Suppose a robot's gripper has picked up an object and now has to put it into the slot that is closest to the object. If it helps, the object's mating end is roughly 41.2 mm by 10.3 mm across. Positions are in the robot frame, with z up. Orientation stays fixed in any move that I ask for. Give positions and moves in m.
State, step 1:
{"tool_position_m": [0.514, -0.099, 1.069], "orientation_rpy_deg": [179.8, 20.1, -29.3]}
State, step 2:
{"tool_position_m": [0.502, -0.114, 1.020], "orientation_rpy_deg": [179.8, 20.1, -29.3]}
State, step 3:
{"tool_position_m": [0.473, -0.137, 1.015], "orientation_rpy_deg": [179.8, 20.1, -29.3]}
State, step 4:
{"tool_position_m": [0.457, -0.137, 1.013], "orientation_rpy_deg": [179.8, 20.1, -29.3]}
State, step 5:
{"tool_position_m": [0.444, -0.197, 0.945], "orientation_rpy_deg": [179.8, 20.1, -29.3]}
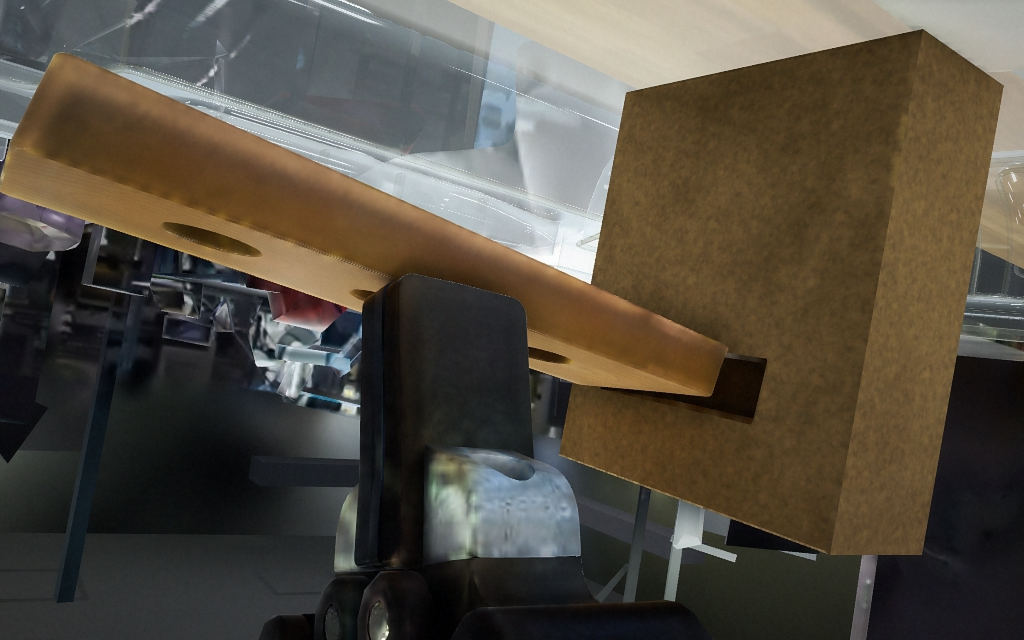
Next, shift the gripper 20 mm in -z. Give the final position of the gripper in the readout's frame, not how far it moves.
[0.444, -0.197, 0.925]
